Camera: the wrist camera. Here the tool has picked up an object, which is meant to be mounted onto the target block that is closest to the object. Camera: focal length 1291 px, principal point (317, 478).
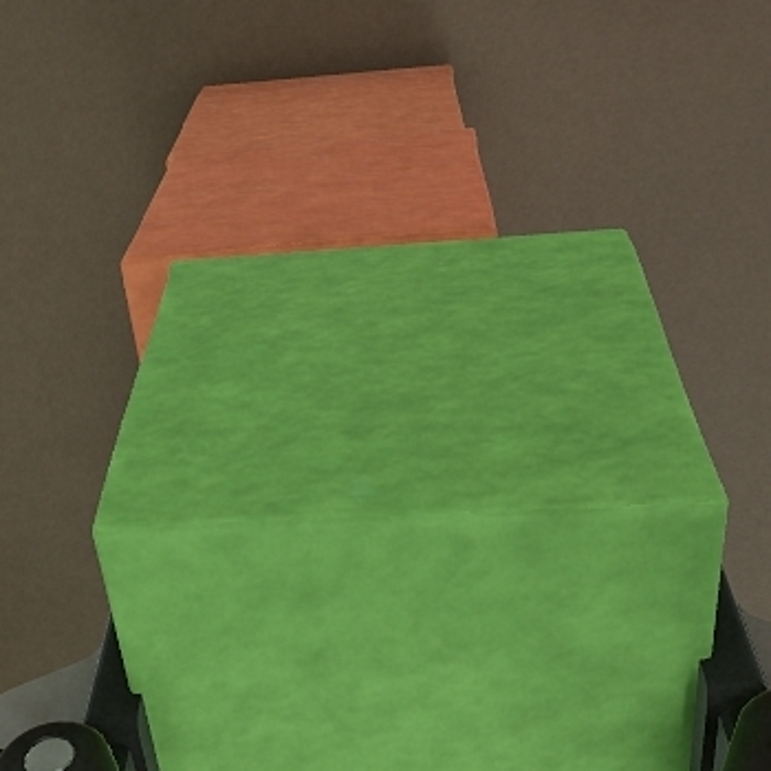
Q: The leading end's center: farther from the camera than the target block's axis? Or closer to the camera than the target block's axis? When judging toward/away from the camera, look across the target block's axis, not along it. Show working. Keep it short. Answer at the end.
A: Leading end at (406, 433), target block at (325, 412)
Gap along the axis ≈ 29.1 mm
Pushed straight on, it lands at (405, 351)
Its miss has a component of 65.0 px closer to the camera
Scale that way ≈ 5.28 px/mm
Offset = 65.0 / 5.28 = 12.3 mm
Final answer: closer
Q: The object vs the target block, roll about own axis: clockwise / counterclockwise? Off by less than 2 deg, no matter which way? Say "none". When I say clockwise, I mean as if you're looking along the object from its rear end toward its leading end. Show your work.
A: Across its leading end, its midline runs from (201, 445) to (616, 420)
Matched to the target block, that would run from (202, 449) to (616, 416)
So it's rolled about 1° clockwise
Final answer: none
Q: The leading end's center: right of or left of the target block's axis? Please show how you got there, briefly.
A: Leading end at (406, 433), target block at (325, 412)
Gap along the axis ≈ 29.1 mm
Pushed straight on, it lands at (405, 351)
Its miss has a component of 77.3 px right
Scale that way ≈ 5.87 px/mm
Offset = 77.3 / 5.87 = 13.2 mm
Final answer: right
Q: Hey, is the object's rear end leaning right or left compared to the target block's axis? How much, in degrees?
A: 1 deg right
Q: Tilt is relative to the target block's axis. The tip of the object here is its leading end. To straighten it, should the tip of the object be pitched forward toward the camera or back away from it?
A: The tip should be pitched back away from the camera.
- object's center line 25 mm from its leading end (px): (411, 536)
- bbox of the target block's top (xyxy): [115, 223, 512, 572]
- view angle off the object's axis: 33 deg
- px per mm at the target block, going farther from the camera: 5.1
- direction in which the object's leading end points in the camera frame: [0.03, -0.58, 0.82]
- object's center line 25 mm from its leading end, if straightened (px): (407, 523)
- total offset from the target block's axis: 18.0 mm
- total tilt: 5 deg
